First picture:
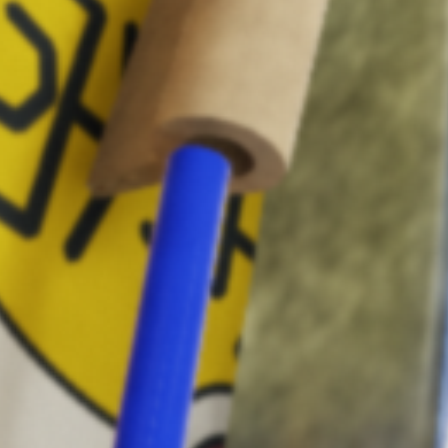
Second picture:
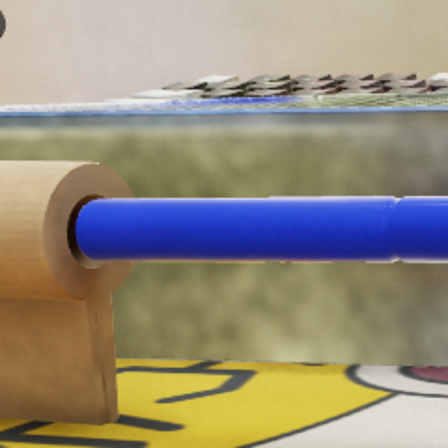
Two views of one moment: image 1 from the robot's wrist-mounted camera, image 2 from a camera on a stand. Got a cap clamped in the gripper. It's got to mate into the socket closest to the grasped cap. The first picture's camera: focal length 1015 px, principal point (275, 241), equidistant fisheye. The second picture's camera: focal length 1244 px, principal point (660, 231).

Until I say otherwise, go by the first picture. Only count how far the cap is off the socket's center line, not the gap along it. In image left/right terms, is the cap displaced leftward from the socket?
Yes
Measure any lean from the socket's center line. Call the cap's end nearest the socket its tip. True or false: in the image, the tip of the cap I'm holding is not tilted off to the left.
False
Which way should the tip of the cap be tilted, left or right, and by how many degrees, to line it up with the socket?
Right, 5 degrees
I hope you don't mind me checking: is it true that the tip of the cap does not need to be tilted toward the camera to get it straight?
Yes
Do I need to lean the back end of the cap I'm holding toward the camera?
Yes.
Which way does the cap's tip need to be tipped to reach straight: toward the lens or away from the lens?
Away from the lens, by 3°.
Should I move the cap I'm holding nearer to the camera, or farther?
I should move it farther.
